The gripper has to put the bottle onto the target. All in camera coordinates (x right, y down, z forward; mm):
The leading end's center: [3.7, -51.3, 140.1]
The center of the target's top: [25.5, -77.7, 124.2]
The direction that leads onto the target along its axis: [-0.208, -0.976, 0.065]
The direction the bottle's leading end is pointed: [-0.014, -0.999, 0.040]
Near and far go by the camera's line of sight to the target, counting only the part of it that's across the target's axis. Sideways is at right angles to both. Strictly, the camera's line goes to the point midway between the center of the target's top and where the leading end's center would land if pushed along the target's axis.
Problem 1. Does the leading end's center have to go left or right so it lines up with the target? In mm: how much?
30 mm right
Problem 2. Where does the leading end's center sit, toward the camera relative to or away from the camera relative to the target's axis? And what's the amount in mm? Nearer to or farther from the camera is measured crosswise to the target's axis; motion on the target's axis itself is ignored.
11 mm away
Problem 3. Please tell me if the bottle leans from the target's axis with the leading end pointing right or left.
right
